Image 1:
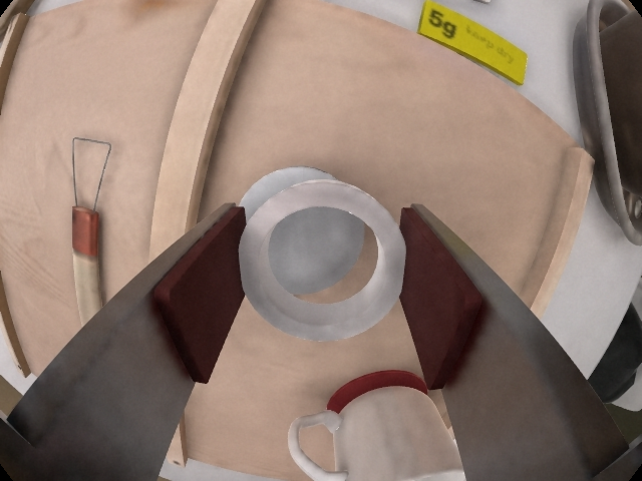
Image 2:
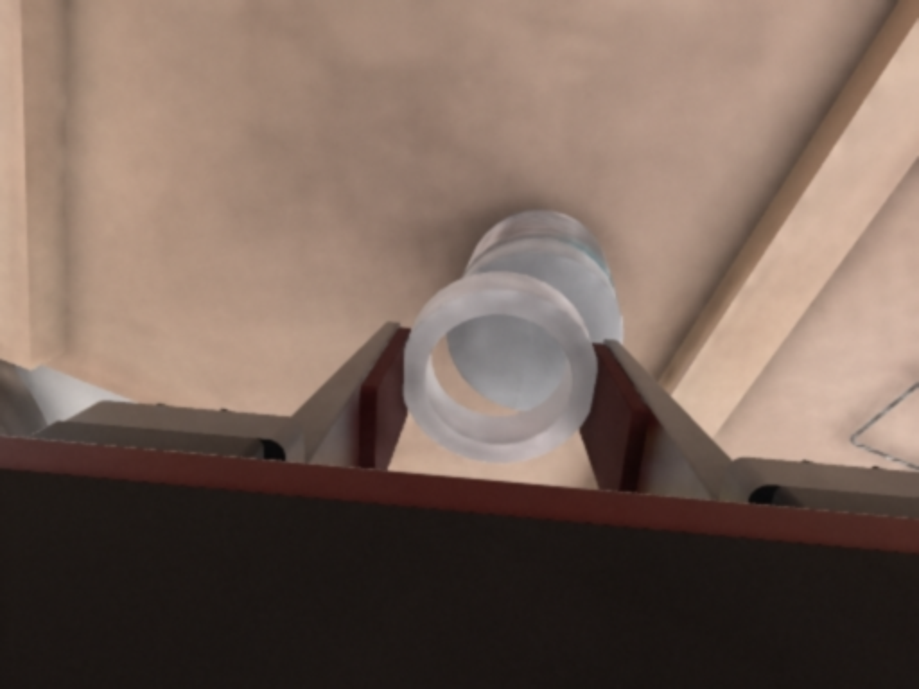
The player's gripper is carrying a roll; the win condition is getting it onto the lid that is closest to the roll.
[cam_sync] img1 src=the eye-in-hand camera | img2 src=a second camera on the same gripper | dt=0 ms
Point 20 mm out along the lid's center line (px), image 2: (529, 371)
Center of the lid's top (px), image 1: (298, 235)
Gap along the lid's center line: 18 mm
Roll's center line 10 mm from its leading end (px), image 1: (322, 267)
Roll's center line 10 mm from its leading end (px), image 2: (497, 377)
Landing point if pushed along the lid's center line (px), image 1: (320, 239)
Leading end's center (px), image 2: (498, 357)
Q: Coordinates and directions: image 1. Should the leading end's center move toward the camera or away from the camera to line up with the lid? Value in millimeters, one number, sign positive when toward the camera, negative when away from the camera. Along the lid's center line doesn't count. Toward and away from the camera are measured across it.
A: 1
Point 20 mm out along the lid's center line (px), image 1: (296, 253)
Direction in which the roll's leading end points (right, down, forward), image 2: [0.07, -0.43, 0.90]
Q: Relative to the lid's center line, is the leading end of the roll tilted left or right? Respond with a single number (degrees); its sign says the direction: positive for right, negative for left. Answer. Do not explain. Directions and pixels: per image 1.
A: 4
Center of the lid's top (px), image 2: (532, 337)
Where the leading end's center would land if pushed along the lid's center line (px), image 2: (503, 329)
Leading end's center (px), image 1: (322, 254)
